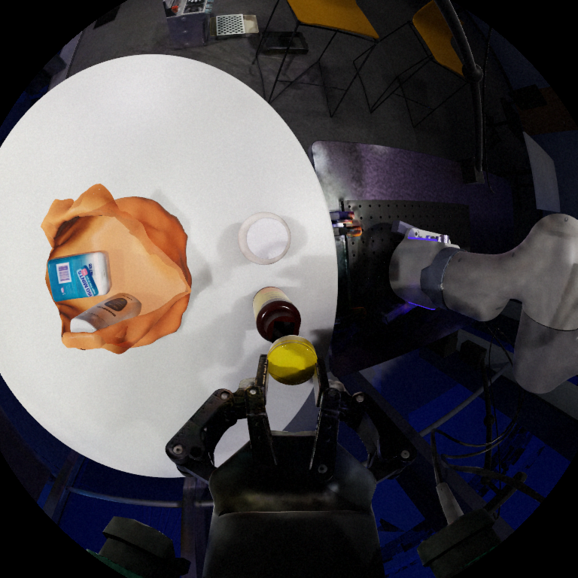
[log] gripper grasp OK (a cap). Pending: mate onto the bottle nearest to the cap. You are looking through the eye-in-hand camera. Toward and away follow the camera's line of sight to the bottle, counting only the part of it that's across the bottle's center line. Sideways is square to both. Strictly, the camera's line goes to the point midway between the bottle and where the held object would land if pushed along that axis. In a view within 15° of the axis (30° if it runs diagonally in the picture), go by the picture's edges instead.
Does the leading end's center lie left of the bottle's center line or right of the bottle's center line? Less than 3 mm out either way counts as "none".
none
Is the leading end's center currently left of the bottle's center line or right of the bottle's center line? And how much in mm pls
Left, 2.2 mm
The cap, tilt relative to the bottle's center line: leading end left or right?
Right
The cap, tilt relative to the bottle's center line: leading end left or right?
Right
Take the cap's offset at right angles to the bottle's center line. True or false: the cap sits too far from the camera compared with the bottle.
True
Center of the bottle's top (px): (283, 331)
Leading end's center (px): (292, 356)
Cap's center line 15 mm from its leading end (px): (291, 366)
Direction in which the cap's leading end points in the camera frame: [0.03, -0.23, 0.97]
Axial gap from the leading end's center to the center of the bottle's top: 41.3 mm
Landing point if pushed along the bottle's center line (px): (283, 336)
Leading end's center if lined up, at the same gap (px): (292, 350)
